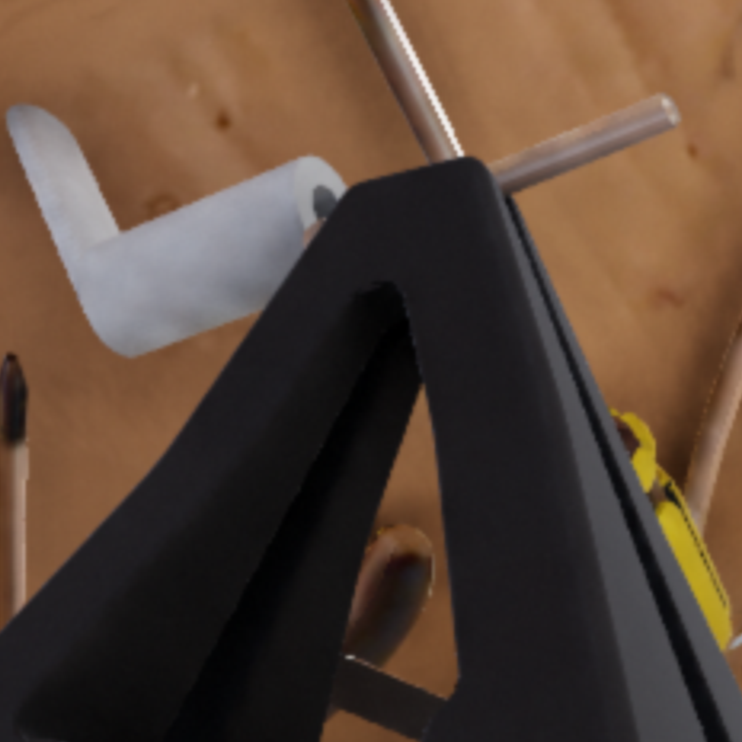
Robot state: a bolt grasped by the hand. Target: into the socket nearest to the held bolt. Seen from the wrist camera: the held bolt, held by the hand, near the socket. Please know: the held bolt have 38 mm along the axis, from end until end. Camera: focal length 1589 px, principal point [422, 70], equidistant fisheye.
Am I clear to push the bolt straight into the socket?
Not yet. Swing the bolt's back end 4° toward the viewer, pivoting on its leading end. Move the bolt 3.0 mm toward the top of the picture and 7.7 mm away from the viewer. Then guide it straight in.

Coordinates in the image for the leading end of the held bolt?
[311, 255]

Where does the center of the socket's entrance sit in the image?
[330, 215]

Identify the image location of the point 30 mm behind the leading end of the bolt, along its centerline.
[594, 138]

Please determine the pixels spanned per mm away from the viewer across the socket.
4.4

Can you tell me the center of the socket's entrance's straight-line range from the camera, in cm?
16.0 cm

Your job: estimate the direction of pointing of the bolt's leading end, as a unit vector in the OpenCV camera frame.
[-0.87, 0.39, 0.30]

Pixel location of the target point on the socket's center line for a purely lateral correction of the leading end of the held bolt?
[332, 214]

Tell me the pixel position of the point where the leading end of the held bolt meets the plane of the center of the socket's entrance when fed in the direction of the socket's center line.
[308, 256]

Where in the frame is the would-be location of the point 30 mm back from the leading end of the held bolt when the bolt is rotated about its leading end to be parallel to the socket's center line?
[591, 144]
